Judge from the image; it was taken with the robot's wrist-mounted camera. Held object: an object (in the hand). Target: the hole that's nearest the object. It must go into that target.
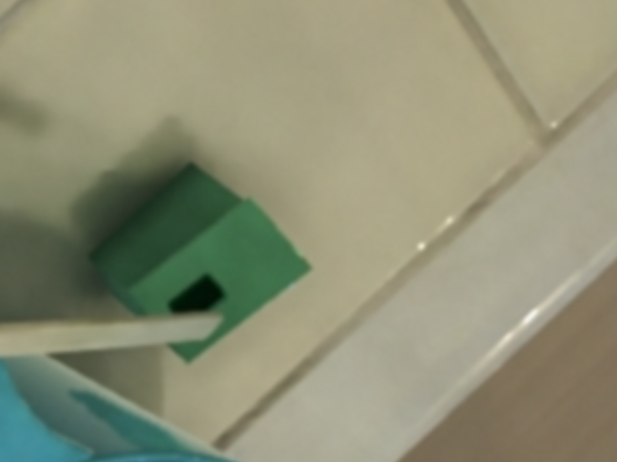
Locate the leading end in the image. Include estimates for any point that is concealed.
(212, 325)
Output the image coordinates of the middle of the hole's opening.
(197, 300)
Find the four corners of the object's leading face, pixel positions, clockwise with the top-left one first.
(219, 309), (226, 316), (205, 340), (198, 334)
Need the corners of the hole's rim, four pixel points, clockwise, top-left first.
(165, 304), (208, 271), (230, 296), (186, 330)
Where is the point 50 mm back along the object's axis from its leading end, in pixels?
(39, 335)
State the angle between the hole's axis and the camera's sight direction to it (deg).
2.7 deg
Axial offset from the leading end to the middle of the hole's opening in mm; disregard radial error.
Can't tell exactly when looking along the axis: probably 7 to 39 mm. A look from the side would help.
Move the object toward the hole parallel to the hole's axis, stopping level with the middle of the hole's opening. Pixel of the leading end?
(200, 318)
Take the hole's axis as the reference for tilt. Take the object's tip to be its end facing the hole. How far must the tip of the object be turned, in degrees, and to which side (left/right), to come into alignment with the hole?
26.8 degrees, left
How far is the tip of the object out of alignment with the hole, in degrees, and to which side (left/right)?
26.8 degrees, right
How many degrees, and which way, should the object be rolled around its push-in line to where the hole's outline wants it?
8.6° clockwise.
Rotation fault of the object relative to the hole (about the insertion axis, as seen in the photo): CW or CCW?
CCW
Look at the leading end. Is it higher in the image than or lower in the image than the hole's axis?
Lower
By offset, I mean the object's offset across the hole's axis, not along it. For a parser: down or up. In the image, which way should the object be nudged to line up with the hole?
up
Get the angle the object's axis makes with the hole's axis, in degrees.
26.8 deg
